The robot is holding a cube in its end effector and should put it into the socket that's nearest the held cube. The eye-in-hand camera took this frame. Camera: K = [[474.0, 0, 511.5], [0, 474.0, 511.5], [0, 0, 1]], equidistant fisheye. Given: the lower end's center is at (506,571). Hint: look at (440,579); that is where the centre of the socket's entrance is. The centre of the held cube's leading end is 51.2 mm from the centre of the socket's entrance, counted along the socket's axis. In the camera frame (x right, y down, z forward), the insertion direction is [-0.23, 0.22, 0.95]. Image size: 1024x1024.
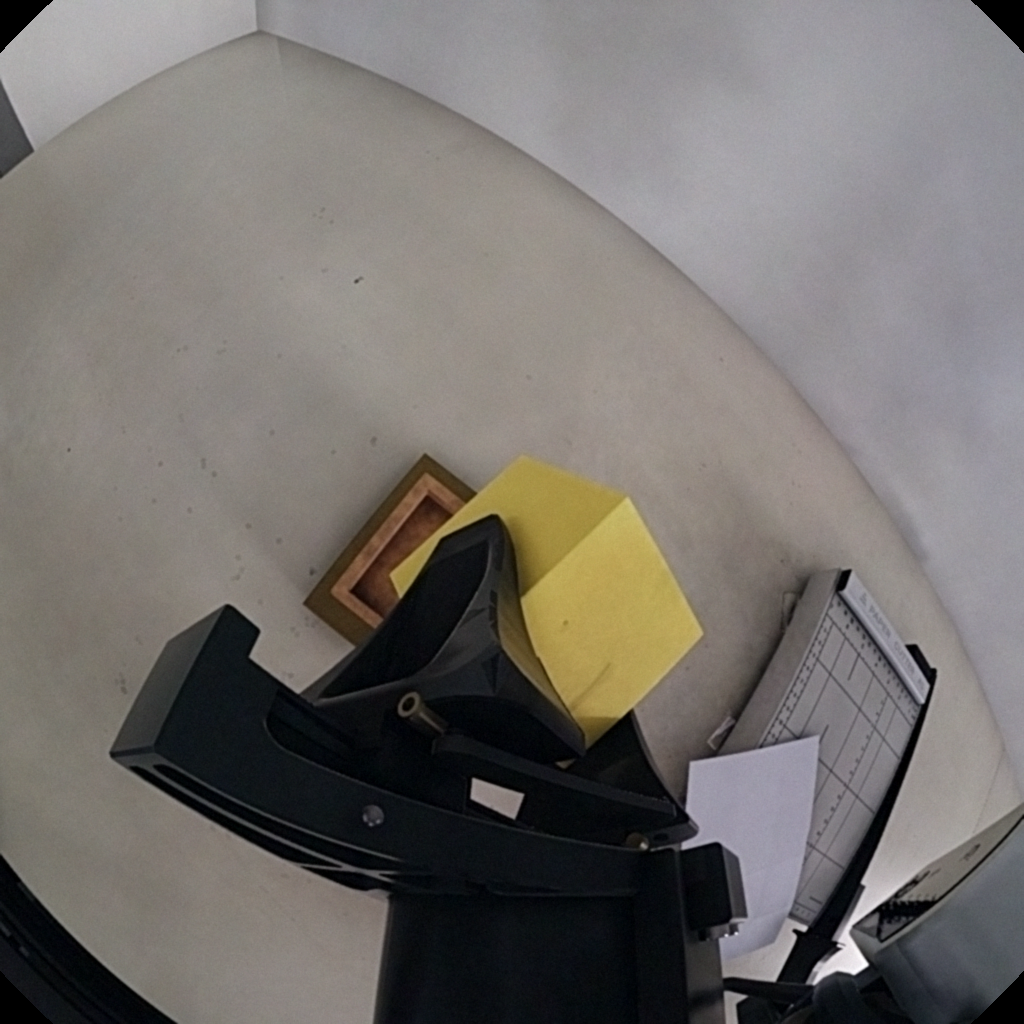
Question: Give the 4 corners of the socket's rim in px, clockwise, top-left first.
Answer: (427,488), (529,567), (454,672), (346,590)
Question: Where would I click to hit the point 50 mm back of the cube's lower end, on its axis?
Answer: (578,639)
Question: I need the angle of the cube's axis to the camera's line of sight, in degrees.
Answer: 33°
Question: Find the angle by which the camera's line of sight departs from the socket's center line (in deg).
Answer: 7°
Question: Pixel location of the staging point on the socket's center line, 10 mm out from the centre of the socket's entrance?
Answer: (442,577)
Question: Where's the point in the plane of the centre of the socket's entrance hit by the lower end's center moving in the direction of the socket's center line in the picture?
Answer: (481,582)
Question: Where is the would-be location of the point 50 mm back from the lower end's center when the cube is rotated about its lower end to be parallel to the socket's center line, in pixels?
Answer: (549,550)
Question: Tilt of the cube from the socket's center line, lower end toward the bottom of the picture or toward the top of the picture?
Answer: Up
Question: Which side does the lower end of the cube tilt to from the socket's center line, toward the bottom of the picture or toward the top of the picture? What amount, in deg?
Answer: Up, 28°
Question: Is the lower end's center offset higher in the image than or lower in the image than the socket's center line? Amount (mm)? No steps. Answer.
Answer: Lower, 1 mm
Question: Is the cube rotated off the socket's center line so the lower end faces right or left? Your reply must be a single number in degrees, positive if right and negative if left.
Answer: -12
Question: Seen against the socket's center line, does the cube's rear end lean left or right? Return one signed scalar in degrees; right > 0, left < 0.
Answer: 12
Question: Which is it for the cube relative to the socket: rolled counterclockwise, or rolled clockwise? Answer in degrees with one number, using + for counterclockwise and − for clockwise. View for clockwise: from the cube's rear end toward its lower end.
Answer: -8
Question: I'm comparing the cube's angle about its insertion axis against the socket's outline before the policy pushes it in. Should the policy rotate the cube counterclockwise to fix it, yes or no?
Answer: Yes.
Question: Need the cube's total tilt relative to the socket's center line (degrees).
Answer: 30°
